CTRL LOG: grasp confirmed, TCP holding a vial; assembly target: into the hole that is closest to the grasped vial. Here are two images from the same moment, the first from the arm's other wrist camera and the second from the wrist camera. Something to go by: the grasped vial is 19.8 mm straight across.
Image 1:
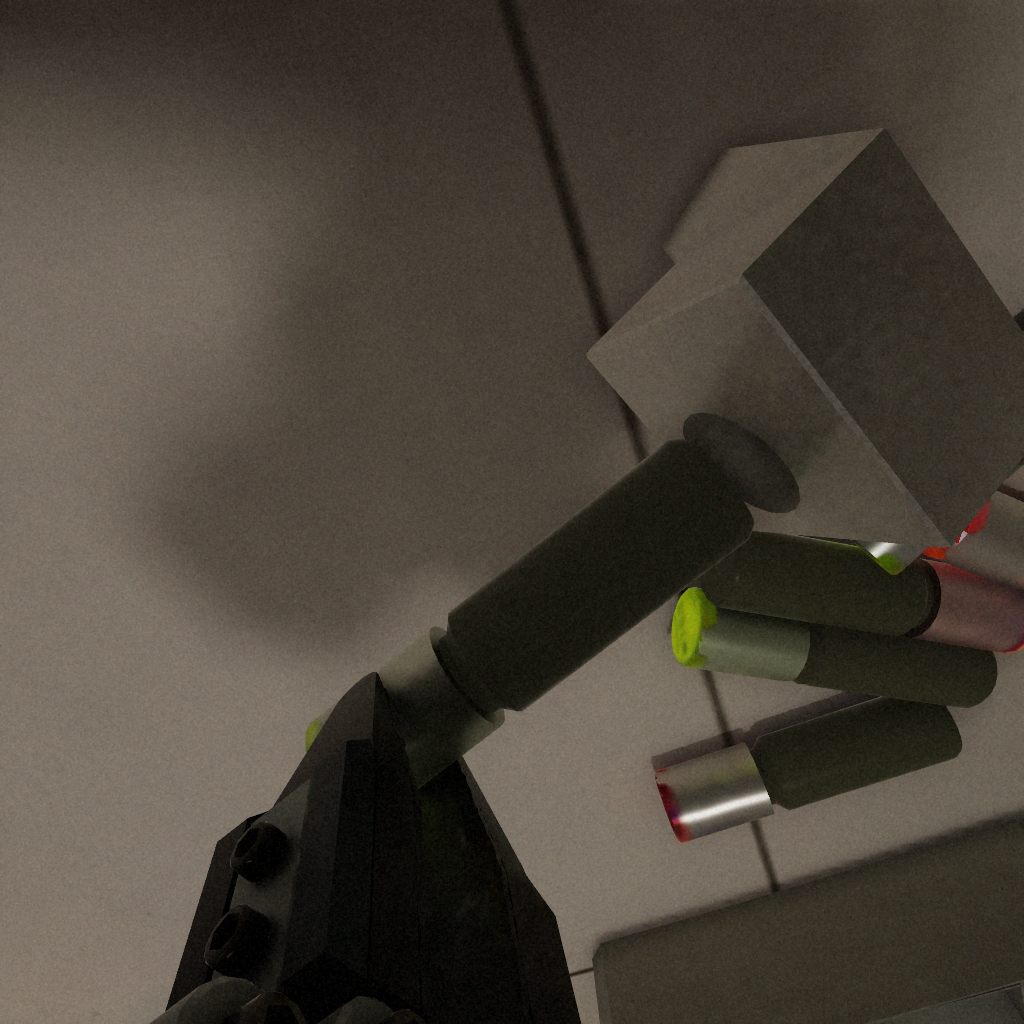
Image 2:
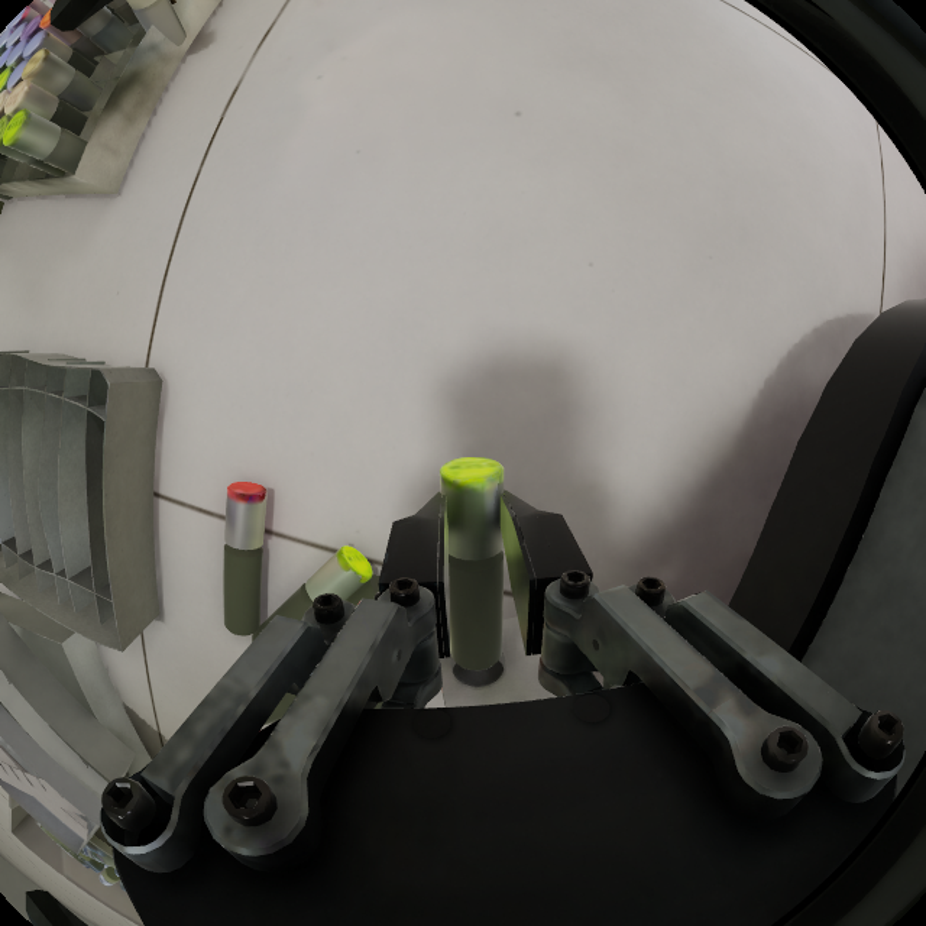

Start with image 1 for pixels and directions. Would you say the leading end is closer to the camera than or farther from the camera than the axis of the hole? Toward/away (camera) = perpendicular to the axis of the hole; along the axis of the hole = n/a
Farther

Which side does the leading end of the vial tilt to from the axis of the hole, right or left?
Right

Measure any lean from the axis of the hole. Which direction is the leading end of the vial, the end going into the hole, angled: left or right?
right

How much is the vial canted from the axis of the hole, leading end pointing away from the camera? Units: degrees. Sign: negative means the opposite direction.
-13.8

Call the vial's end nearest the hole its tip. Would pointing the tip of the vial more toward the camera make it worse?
Yes
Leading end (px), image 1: (716, 482)
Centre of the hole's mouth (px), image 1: (738, 464)
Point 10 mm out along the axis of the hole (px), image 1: (697, 509)
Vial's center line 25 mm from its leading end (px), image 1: (591, 578)
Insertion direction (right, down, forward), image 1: [0.69, -0.70, 0.18]
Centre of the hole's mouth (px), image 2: (477, 662)
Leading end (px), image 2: (476, 654)
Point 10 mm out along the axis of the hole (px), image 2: (477, 650)
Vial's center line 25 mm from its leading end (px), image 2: (475, 605)
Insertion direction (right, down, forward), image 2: [0.04, 0.80, 0.60]
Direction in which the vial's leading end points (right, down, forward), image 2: [0.03, 0.94, 0.34]
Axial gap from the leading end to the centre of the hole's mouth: 3.9 mm
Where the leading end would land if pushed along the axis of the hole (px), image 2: (476, 659)
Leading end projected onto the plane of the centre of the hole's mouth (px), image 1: (732, 465)
